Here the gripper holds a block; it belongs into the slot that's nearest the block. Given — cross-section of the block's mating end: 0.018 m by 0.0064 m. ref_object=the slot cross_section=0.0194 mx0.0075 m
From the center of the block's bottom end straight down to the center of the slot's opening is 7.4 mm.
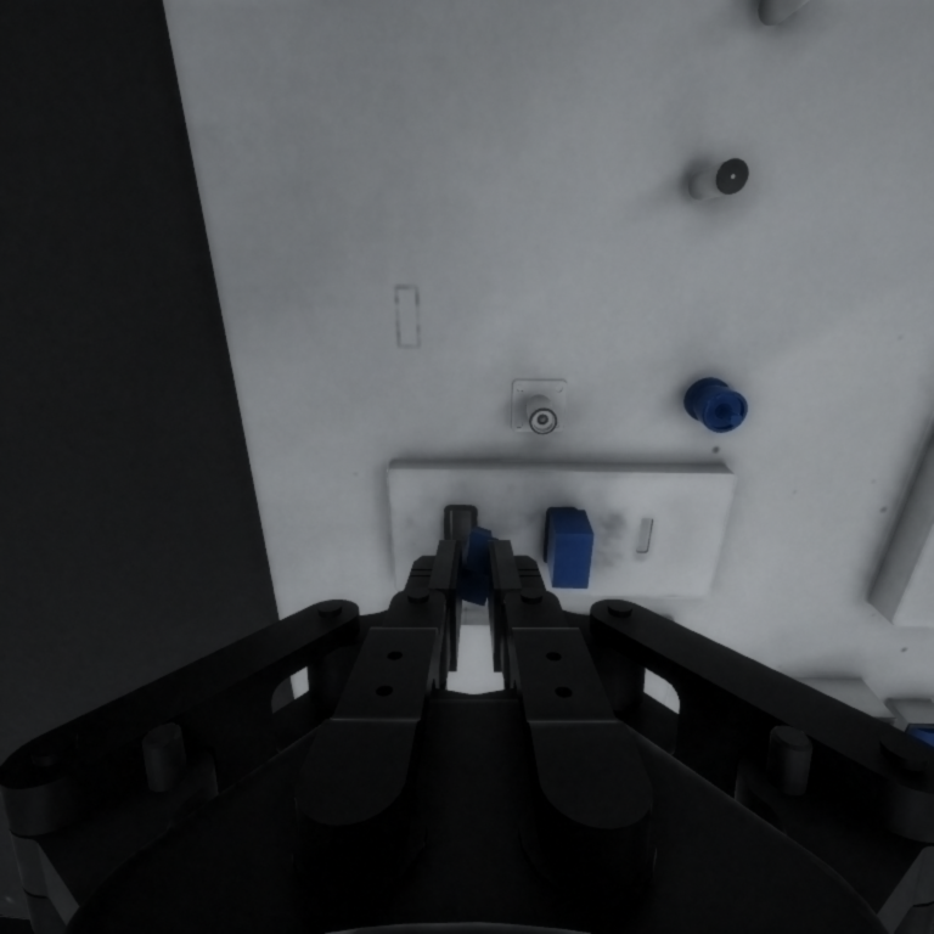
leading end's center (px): (474,551)
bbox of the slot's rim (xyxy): [449, 510, 471, 557]
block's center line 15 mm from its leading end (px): (474,570)
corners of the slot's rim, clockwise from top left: (449,510), (471,510), (471,557), (450,557)
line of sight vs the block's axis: 23°
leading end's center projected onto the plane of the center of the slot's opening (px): (475,539)

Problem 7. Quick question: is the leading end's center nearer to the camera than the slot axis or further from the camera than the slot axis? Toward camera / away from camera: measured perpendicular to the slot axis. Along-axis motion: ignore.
further

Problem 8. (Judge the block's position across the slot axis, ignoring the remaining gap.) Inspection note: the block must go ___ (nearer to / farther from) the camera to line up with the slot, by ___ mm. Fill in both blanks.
Nearer to, 1.8 mm

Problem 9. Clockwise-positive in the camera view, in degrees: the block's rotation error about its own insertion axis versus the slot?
17°

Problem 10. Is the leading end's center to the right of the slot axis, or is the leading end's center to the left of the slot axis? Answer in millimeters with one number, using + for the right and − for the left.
5.2

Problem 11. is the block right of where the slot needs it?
yes

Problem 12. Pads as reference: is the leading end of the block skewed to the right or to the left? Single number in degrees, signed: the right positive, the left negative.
0

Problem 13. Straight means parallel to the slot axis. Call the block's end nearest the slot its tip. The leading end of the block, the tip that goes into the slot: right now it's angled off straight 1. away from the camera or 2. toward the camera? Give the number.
1

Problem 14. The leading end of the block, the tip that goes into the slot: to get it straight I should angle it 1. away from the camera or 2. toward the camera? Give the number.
2

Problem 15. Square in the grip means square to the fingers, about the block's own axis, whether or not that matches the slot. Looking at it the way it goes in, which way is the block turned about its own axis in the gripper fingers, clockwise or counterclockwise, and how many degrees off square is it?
18° clockwise

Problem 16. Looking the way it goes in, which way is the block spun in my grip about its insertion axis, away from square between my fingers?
Clockwise
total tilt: 10°
